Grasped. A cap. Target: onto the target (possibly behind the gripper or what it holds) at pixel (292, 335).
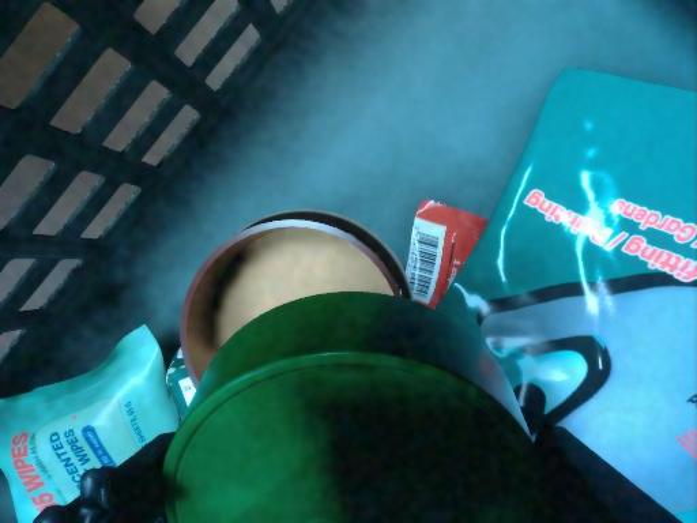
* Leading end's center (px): [354, 437]
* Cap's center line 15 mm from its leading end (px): [352, 494]
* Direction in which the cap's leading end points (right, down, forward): [0.04, -0.36, 0.93]
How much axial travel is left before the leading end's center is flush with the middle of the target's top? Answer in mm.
Hard to tell from nearly end-on: probably 18 to 32 mm. A side view would settle it.
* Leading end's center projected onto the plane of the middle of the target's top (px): [357, 399]
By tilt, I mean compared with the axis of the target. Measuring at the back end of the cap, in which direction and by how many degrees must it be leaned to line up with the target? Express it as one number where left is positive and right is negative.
+6°
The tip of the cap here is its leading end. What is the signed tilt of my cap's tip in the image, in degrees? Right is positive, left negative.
-6°
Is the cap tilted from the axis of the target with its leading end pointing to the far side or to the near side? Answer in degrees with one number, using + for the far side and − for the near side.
-17
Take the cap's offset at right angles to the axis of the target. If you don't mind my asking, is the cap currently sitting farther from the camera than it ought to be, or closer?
farther
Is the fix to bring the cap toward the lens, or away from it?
Toward the lens, 10 mm.
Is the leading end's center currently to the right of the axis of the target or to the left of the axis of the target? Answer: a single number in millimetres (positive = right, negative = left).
21
